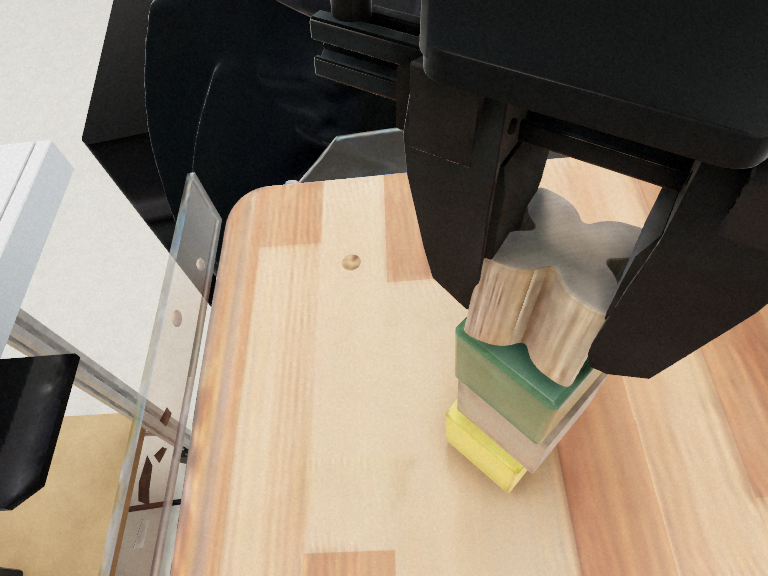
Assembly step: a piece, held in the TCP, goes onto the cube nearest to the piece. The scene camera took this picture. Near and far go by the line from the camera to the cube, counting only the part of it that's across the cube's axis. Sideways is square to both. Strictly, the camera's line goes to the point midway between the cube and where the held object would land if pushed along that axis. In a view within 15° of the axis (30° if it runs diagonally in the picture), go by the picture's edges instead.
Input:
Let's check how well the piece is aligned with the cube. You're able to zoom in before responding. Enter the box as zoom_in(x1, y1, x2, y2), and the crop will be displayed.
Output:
zoom_in(420, 130, 740, 450)
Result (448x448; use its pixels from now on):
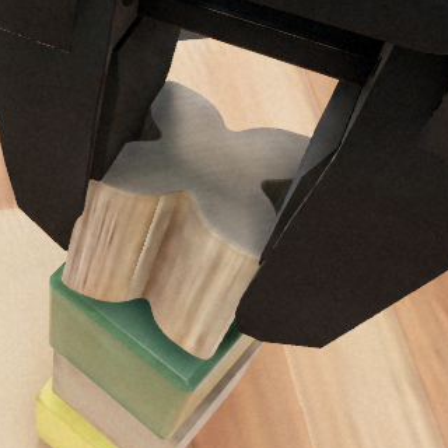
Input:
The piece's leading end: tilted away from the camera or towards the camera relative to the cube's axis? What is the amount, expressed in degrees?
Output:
towards, 9.7°
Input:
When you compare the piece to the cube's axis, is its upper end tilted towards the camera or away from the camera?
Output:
away
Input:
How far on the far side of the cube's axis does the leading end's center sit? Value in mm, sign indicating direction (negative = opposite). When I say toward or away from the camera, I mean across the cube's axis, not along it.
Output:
-3
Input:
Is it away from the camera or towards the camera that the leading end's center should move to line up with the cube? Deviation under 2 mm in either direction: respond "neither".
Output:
away
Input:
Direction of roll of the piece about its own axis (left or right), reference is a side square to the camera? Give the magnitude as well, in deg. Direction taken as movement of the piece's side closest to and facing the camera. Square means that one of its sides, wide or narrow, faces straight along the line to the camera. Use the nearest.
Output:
left, 7.7°
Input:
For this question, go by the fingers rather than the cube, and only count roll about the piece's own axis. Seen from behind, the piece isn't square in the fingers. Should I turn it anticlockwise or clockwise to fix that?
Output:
anticlockwise
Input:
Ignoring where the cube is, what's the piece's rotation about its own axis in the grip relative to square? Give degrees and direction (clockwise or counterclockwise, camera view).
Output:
3.5° clockwise
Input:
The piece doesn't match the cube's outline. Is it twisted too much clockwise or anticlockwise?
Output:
anticlockwise
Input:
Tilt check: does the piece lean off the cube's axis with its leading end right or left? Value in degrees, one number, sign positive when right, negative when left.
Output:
-3.4
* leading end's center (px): (165, 268)
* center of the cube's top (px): (171, 271)
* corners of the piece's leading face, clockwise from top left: (128, 187), (269, 254), (210, 366), (57, 283)
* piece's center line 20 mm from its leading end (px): (200, 182)
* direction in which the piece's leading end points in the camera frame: [-0.01, 0.63, 0.77]
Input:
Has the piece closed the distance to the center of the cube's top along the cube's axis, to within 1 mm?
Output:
no
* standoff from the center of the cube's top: 6 mm
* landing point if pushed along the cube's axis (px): (160, 285)
